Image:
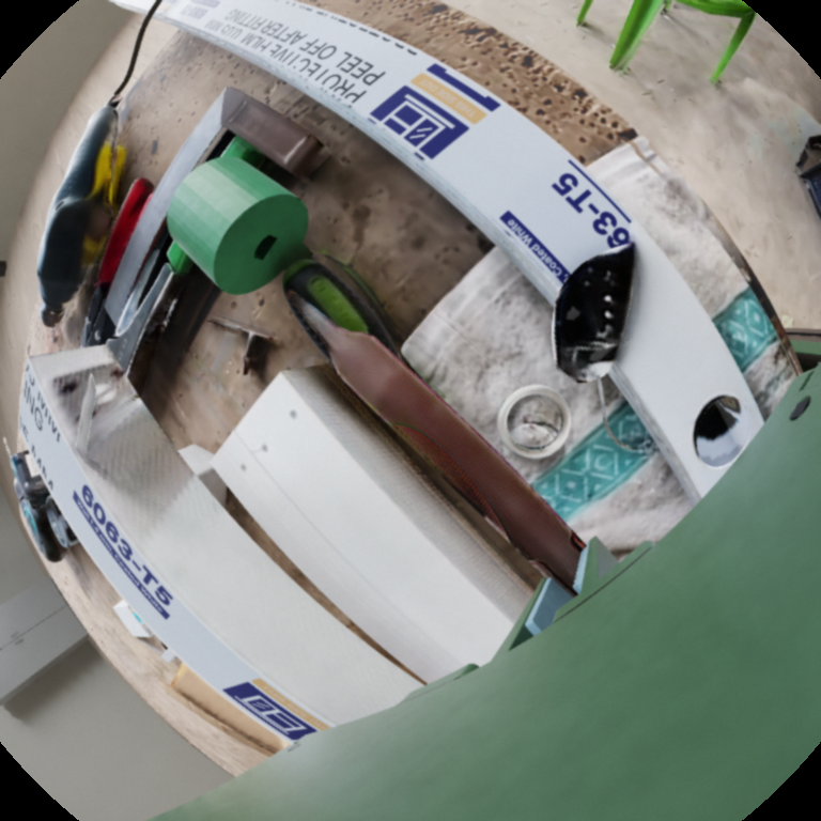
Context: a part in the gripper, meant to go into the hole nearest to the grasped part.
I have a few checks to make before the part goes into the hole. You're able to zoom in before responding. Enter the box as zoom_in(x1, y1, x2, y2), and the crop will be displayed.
zoom_in(190, 210, 360, 380)
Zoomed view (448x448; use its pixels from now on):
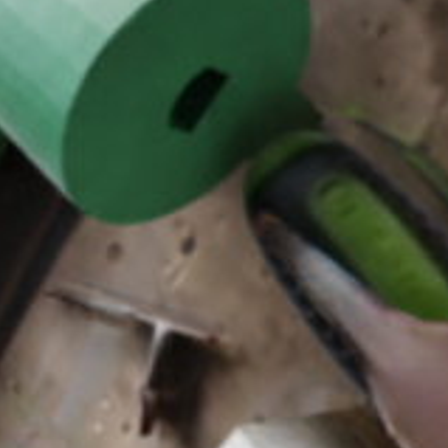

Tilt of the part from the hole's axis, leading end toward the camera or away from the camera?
away
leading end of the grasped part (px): [258, 216]
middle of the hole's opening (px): [194, 99]
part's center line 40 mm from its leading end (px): [401, 358]
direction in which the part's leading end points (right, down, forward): [-0.70, -0.69, 0.18]
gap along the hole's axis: 29 mm
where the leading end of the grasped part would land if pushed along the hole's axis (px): [163, 131]
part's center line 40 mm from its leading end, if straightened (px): [416, 359]
